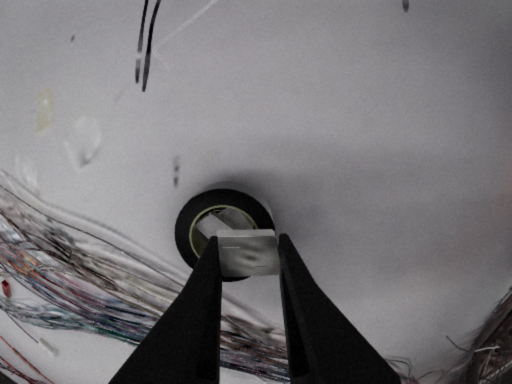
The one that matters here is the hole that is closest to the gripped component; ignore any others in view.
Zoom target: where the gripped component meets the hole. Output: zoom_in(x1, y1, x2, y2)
zoom_in(90, 100, 320, 330)
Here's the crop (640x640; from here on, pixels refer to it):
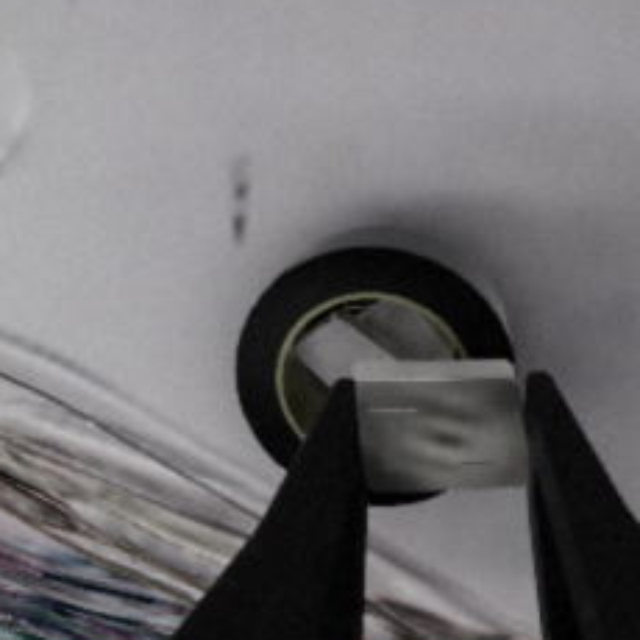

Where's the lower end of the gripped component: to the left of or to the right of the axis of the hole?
right

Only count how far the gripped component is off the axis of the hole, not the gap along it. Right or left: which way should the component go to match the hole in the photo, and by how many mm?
Left, 13.4 mm

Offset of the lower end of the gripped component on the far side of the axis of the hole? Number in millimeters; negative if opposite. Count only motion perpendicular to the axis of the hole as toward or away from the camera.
-6.4

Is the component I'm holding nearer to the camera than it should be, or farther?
It's nearer than it should be.
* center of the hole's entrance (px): [373, 388]
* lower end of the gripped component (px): [444, 413]
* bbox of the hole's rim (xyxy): [283, 298, 467, 467]
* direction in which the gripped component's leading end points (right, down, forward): [-0.03, -0.22, 0.97]
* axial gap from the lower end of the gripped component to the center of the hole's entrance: 19.5 mm
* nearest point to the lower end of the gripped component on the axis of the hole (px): [361, 434]
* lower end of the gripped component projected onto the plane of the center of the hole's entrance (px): [445, 369]
